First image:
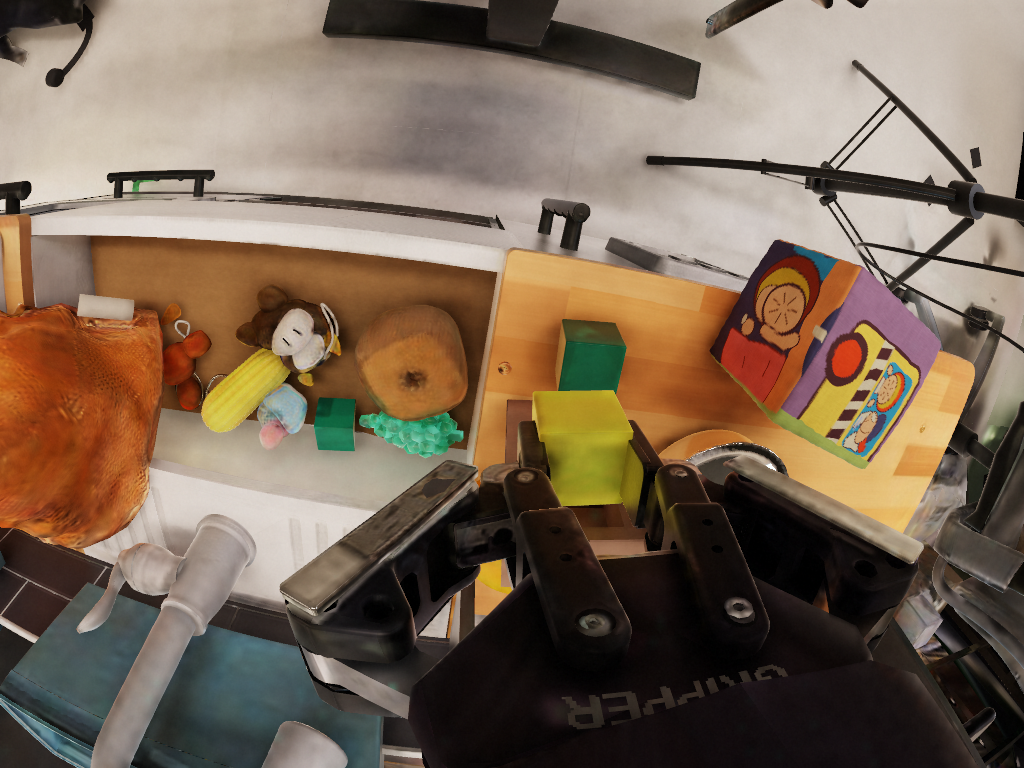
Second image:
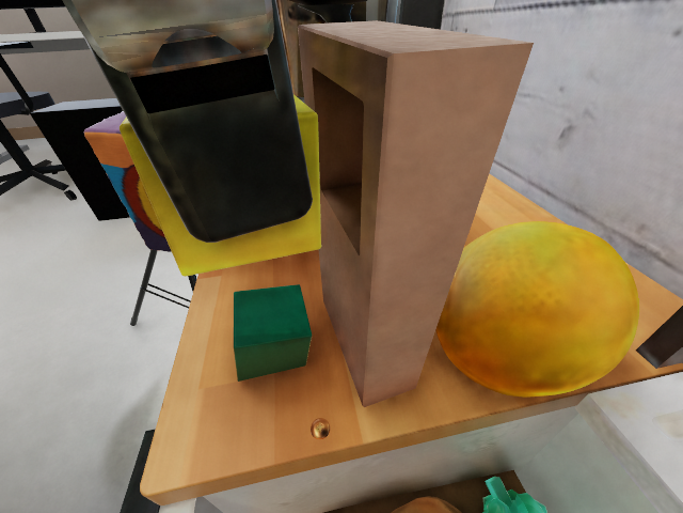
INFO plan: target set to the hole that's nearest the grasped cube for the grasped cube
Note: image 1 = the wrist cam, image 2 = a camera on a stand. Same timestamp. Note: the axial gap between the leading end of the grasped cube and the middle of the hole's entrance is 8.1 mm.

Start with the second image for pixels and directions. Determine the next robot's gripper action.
Tilt the grasped cube's rear end 2 degrees down in the image and 3 degrees away from the camera, pivoting on its leading end. Turn it 2 degrees clockwise, as seen from its rear end. Then slide it straight in.

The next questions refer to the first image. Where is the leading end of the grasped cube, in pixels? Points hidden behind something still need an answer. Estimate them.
(574, 480)

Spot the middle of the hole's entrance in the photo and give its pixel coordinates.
(571, 498)

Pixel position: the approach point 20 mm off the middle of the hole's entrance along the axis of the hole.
(576, 452)

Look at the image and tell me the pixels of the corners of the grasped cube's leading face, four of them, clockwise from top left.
(530, 459), (606, 457), (622, 504), (536, 507)

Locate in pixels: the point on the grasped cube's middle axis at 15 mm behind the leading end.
(577, 446)

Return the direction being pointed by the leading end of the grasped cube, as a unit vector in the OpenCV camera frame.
[-0.01, 0.90, 0.44]

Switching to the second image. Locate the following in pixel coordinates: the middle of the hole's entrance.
(335, 160)

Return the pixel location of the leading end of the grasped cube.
(302, 165)

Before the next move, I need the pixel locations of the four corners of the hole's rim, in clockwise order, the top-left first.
(311, 66), (364, 102), (359, 257), (320, 189)

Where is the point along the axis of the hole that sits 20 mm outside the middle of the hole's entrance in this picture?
(251, 174)

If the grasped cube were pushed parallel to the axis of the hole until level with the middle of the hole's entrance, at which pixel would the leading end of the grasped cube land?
(335, 159)

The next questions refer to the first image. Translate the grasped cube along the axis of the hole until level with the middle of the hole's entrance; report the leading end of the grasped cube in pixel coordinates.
(571, 498)
